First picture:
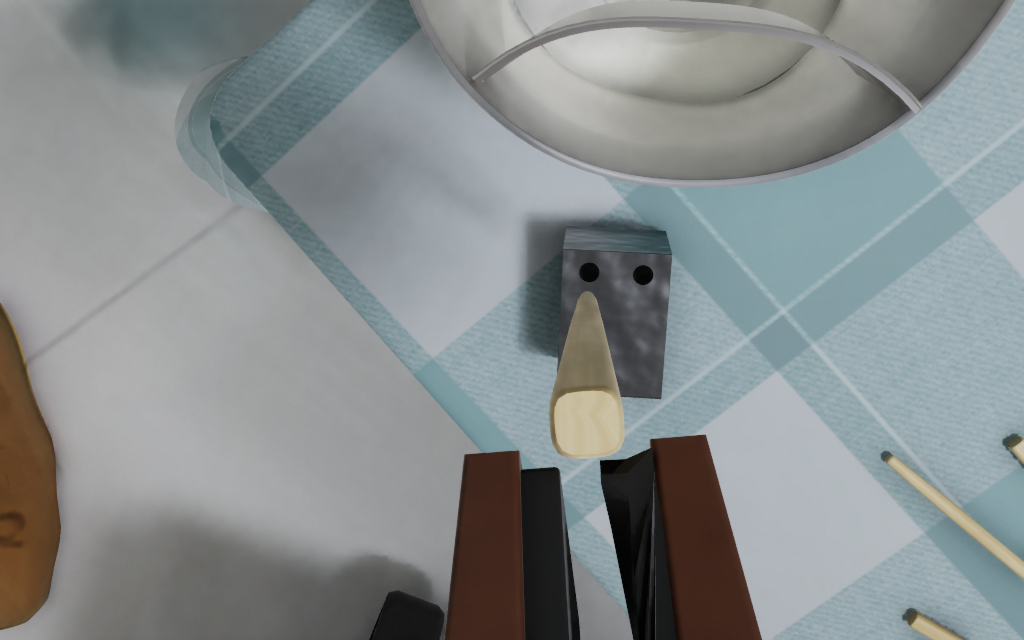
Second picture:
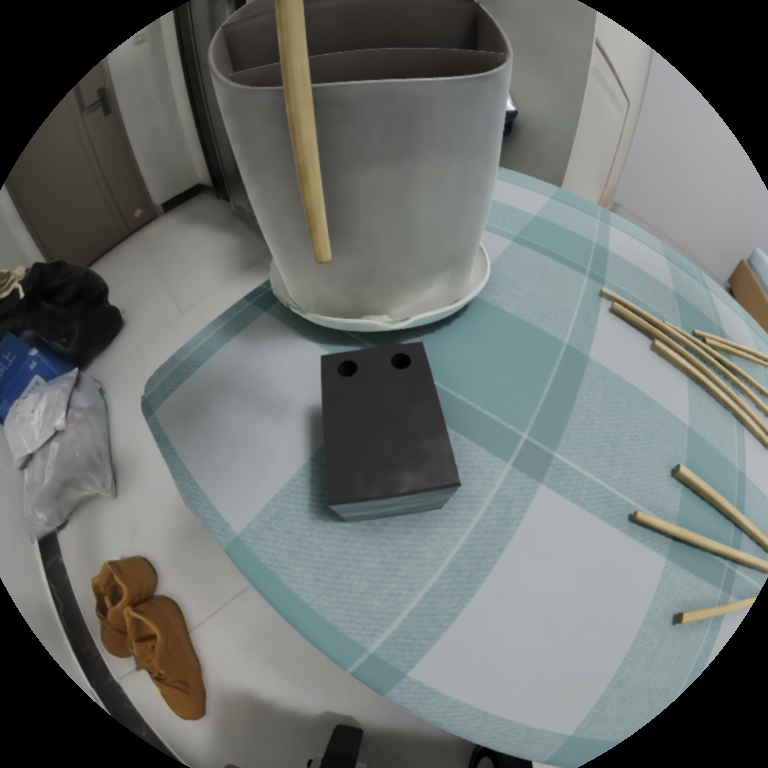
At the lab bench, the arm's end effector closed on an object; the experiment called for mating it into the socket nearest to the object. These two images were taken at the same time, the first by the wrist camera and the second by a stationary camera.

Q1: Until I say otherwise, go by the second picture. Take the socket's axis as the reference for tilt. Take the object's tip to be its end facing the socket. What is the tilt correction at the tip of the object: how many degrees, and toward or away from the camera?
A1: 12° away from the camera
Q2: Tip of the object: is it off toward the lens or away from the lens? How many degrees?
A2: Toward the lens, 12°
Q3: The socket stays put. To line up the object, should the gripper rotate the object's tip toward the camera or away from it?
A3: Rotate the tip 12° away from the camera.
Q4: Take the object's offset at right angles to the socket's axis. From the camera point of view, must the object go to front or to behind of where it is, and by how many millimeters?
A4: To front, 1.6 mm
